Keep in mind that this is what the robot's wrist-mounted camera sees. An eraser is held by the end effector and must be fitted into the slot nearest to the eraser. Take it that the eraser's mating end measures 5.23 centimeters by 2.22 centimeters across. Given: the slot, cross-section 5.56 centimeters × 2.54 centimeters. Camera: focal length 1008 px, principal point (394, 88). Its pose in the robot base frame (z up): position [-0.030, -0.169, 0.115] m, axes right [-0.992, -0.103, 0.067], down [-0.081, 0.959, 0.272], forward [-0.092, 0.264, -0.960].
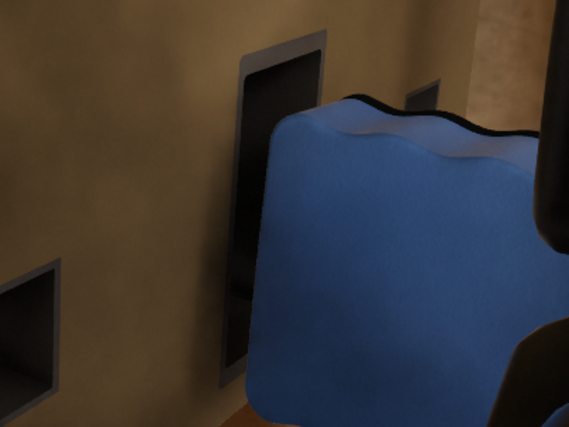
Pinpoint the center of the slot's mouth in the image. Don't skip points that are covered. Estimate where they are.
(274, 207)
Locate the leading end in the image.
(287, 246)
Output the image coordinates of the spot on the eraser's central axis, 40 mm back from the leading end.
(512, 311)
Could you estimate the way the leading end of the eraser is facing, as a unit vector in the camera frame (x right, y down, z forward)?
[-0.90, -0.19, 0.39]
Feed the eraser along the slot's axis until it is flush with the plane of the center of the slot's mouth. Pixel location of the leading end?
(236, 230)
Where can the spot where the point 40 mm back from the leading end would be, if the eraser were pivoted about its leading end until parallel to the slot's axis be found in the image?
(510, 316)
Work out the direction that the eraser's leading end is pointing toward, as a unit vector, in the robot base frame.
[0.88, 0.01, -0.48]
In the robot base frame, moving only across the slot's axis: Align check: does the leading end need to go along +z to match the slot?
No
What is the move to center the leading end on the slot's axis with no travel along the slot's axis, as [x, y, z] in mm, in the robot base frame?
[-6.0, -0.4, -10.5]
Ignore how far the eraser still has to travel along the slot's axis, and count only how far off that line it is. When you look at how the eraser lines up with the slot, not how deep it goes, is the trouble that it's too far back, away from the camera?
No
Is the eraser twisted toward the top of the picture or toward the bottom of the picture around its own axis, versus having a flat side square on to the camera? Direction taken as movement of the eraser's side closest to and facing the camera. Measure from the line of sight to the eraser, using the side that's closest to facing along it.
Down
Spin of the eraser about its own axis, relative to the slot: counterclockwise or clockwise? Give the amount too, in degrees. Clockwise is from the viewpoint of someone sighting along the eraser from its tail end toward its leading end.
Clockwise, 5°
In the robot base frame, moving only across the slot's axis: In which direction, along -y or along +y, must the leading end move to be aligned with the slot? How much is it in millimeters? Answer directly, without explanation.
-y, 0.4 mm
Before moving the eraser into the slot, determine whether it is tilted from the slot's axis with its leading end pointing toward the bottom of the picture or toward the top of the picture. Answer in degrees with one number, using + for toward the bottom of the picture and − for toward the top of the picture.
+1
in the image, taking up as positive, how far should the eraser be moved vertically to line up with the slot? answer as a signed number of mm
+5.8 mm
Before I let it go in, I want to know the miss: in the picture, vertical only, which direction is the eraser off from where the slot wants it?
Down
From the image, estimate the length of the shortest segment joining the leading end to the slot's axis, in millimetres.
12.1 mm
